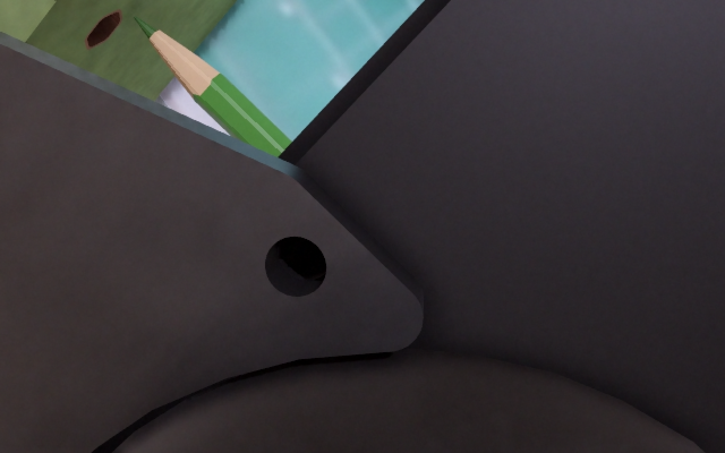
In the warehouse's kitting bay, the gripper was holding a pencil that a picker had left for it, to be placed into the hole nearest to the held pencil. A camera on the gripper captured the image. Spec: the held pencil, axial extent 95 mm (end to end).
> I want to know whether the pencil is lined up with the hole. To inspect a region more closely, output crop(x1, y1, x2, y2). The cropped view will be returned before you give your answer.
crop(20, 0, 230, 210)
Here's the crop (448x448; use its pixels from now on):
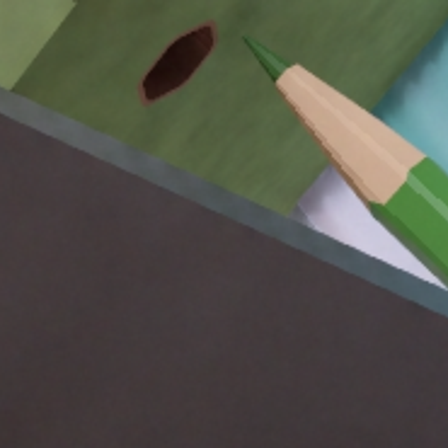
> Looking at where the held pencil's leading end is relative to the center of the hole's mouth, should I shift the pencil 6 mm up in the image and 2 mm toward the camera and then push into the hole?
Not yet. That move goes the wrong way. Move the pencil 6 mm down in the image and 2 mm toward the camera. Then guide it straight in.
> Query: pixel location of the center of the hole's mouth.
[178, 63]
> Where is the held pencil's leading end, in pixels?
[244, 36]
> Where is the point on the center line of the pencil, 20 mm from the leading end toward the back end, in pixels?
[402, 187]
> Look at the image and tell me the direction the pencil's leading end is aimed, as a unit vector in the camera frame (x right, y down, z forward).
[-0.72, -0.69, -0.08]
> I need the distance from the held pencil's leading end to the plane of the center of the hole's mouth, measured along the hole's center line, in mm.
2 mm
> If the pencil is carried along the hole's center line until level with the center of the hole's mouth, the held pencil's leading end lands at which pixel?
[228, 21]
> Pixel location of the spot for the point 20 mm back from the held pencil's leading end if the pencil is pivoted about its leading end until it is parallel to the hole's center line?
[405, 186]
